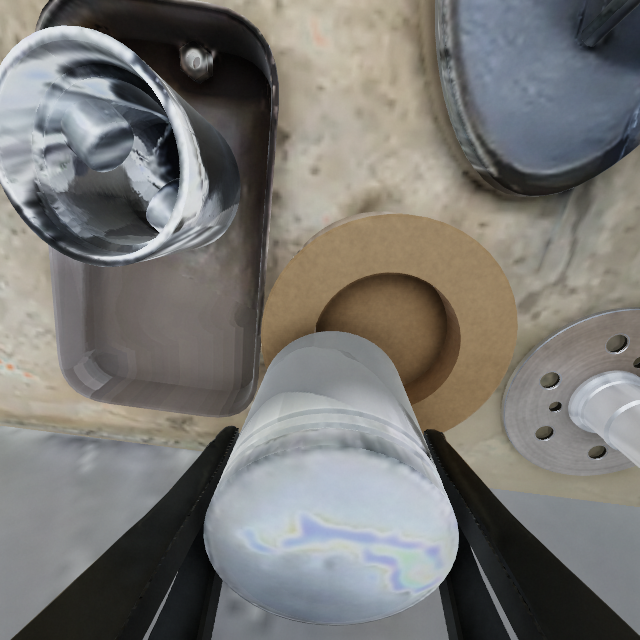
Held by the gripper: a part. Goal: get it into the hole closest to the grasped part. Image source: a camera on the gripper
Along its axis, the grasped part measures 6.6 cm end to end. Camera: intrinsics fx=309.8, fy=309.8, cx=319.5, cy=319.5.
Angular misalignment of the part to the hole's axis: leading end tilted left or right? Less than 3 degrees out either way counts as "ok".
ok
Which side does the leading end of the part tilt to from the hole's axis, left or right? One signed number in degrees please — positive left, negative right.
1.3
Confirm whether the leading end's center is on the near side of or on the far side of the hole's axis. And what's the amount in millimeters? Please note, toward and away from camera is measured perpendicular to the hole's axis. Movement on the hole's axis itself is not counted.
Far side, 18 mm
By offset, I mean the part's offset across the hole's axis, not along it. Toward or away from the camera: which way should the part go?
Toward the camera
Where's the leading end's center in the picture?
[331, 396]
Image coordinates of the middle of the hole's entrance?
[385, 347]
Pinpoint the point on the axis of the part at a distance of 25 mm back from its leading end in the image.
[332, 439]
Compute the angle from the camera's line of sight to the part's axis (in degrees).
34.5 degrees
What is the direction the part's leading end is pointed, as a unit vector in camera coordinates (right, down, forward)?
[0.03, -0.35, 0.94]
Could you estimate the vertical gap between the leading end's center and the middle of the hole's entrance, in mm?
4 mm
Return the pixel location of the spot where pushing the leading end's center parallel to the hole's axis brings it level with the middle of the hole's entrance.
[331, 390]
